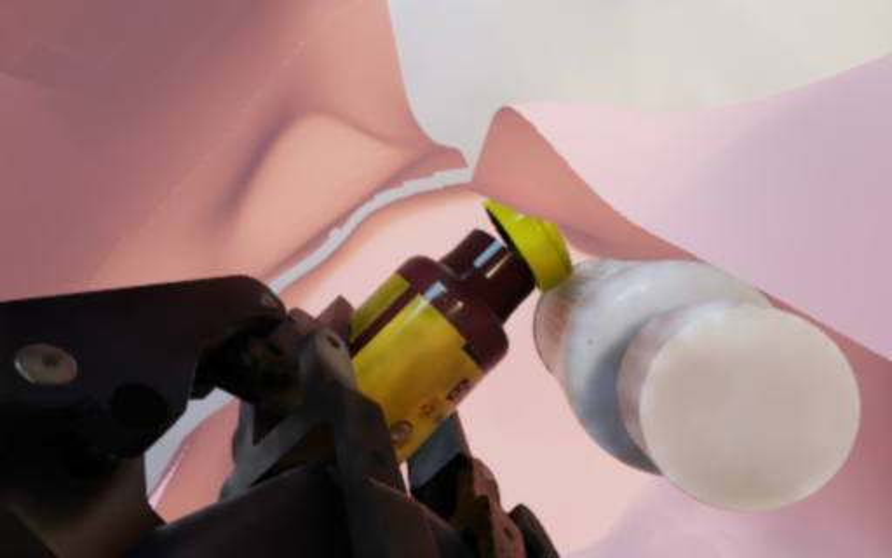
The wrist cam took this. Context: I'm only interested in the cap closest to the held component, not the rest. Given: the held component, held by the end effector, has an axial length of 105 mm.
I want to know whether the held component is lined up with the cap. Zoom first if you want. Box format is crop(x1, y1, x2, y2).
crop(270, 100, 610, 440)
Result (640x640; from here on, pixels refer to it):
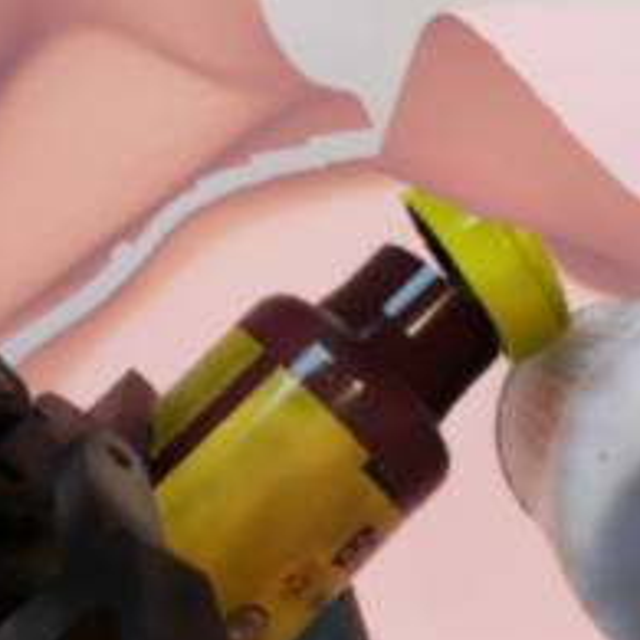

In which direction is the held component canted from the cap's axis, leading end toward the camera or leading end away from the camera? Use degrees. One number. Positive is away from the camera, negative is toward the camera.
+13

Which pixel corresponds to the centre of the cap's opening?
(456, 280)

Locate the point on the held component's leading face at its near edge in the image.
(455, 287)

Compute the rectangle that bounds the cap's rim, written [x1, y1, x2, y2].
[406, 203, 508, 357]

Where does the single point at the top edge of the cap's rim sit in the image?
(405, 204)

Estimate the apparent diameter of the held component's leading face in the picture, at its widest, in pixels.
163

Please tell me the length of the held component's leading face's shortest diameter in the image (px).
41

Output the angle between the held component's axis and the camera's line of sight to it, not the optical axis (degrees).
75

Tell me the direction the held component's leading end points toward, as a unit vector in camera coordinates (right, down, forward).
[0.71, -0.70, 0.13]

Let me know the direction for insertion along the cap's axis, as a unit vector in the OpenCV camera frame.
[0.83, -0.55, -0.10]

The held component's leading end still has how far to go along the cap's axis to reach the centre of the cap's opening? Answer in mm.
5.3 mm

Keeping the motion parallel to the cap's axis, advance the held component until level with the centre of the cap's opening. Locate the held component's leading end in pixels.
(461, 287)

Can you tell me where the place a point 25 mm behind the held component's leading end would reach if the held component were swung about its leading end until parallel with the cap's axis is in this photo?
(330, 373)

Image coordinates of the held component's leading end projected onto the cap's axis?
(433, 295)

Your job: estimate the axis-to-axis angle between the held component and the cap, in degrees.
17
